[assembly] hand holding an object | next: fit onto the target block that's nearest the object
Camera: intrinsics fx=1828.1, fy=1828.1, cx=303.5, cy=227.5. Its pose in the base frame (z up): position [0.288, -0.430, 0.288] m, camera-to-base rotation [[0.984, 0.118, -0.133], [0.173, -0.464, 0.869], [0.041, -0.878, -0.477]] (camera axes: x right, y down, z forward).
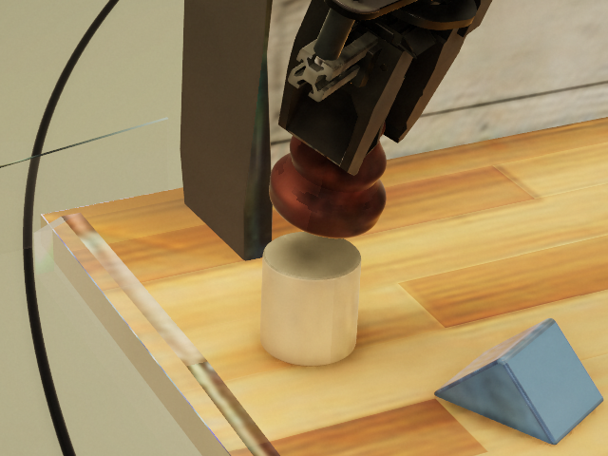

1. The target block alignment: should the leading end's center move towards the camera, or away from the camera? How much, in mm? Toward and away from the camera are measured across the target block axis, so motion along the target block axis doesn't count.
1.0 mm away
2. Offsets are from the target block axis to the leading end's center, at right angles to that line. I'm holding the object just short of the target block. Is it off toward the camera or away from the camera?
It's off toward the camera.
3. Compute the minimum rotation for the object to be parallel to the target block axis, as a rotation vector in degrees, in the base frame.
[-5, -12, 0]
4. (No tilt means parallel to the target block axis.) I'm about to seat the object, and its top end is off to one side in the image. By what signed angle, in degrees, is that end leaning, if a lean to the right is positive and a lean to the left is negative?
11°
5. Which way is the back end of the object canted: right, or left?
It's canted right.
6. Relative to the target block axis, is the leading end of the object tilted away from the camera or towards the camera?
Away
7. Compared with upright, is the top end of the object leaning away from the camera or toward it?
toward
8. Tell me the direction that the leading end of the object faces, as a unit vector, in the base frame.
[-0.20, 0.09, -0.98]
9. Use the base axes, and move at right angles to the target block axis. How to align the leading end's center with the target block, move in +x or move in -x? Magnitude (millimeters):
2.2 mm -x
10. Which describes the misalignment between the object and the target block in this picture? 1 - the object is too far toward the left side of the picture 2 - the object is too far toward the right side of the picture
2
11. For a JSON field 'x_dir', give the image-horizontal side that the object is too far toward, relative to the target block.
right
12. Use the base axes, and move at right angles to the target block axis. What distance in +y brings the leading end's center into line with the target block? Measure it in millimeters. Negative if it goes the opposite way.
0.7
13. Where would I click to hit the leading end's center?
(321, 210)
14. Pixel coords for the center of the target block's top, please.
(312, 253)
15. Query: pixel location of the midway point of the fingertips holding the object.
(350, 137)
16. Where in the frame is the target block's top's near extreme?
(310, 278)
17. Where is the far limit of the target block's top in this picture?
(313, 230)
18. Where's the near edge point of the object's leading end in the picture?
(319, 240)
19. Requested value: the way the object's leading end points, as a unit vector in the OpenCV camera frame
[-0.23, 0.79, 0.57]
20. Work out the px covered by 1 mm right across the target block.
3.5
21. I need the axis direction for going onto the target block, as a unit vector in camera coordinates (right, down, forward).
[-0.04, 0.88, 0.48]
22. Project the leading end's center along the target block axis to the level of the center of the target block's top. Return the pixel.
(319, 255)
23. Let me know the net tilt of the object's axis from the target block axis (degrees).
13
